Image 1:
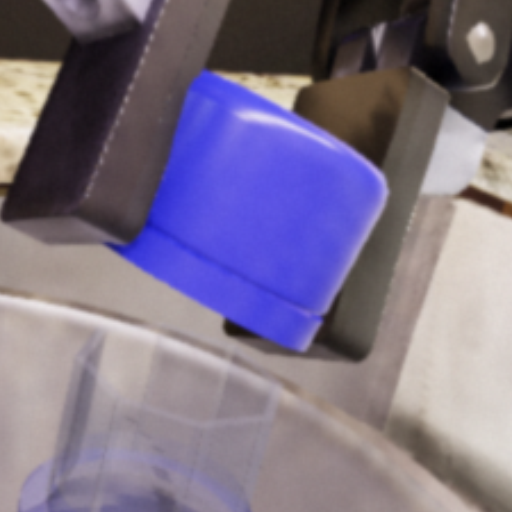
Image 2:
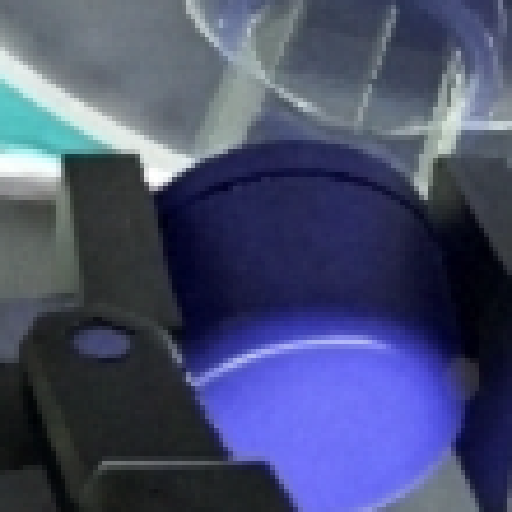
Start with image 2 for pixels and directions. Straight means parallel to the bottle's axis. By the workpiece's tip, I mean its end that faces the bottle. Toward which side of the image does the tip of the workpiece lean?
Left

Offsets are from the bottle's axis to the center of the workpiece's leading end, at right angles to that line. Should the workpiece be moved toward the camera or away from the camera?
away from the camera

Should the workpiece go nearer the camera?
No

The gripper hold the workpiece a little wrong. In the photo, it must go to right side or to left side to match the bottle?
Right side

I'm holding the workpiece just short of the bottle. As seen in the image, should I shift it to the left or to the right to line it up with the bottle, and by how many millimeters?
To the right, 1 mm

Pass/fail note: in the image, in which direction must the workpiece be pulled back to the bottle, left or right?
Right

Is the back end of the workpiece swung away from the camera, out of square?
No

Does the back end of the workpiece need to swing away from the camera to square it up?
Yes
